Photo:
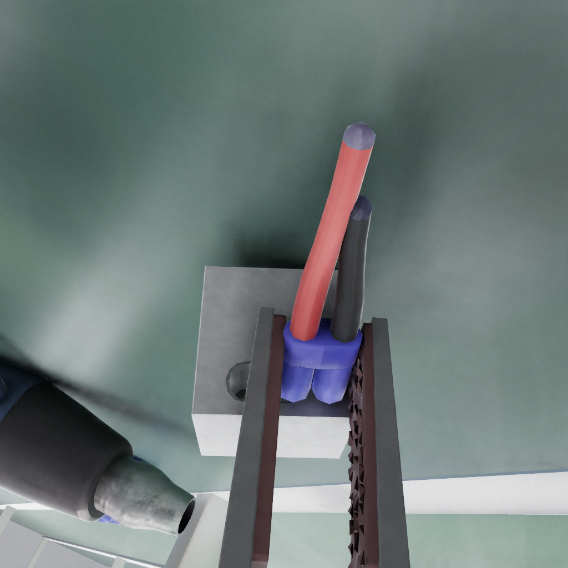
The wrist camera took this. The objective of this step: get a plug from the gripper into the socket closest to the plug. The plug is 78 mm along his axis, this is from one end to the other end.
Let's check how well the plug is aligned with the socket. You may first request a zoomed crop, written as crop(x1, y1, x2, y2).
crop(180, 200, 440, 460)
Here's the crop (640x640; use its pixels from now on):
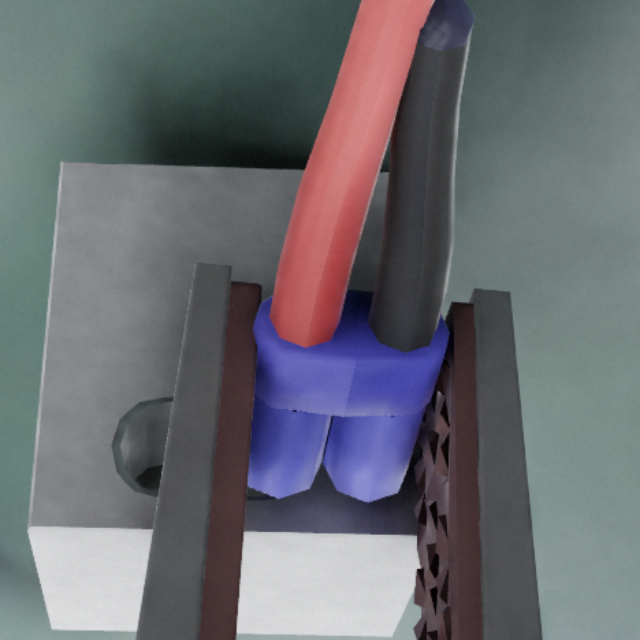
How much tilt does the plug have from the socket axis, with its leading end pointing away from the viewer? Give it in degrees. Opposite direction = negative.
-12
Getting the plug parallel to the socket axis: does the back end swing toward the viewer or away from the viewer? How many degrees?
Toward, 12°
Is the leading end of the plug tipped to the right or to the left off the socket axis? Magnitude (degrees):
Left, 1°
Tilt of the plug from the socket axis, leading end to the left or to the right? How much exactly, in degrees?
Left, 1°
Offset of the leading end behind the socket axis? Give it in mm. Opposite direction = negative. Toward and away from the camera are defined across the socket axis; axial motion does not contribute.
-1.0
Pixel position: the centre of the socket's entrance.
[213, 448]
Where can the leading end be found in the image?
[321, 467]
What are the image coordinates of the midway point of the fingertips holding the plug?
[341, 338]
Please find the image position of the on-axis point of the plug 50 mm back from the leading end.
[398, 122]
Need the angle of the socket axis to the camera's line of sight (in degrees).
22°
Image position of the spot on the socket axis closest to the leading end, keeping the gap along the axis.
[214, 442]
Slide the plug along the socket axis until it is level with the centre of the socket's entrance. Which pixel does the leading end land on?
[319, 473]
